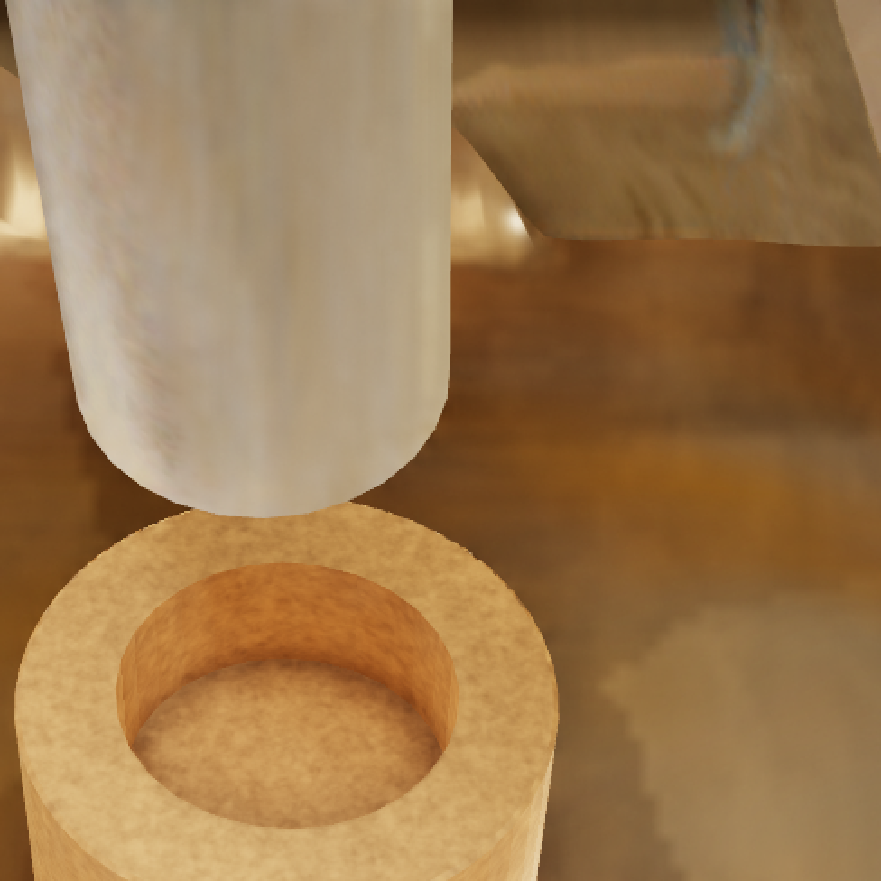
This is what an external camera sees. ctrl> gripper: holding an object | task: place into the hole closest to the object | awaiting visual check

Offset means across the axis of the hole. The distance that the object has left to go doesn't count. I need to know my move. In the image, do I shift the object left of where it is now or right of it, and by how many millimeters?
Right of it, 3.0 mm
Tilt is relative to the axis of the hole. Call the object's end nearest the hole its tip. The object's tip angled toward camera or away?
away
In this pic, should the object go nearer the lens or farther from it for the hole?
Nearer
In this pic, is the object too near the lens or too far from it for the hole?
Too far
